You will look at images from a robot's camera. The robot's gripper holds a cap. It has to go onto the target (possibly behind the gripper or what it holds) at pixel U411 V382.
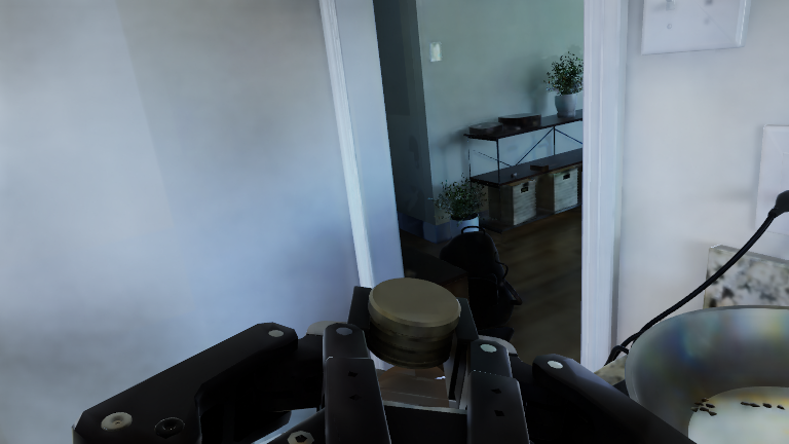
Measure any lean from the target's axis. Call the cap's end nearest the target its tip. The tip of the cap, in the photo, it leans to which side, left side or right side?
left
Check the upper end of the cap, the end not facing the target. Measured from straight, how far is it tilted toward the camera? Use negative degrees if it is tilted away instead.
3.5°
